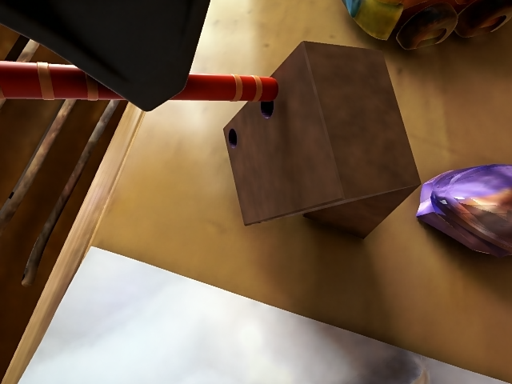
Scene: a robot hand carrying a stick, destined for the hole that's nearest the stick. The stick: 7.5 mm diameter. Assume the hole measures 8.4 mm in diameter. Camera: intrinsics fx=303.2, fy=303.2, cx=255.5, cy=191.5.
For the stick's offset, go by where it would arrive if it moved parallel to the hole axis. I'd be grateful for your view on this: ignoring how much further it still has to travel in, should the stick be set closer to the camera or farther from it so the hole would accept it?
farther

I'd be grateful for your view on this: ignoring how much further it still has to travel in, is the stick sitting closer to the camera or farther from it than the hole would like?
closer

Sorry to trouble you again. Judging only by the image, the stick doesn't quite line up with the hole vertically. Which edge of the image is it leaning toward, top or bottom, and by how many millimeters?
Top, 5 mm

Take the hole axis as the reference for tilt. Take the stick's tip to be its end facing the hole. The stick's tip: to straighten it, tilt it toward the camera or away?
Toward, by 3°.
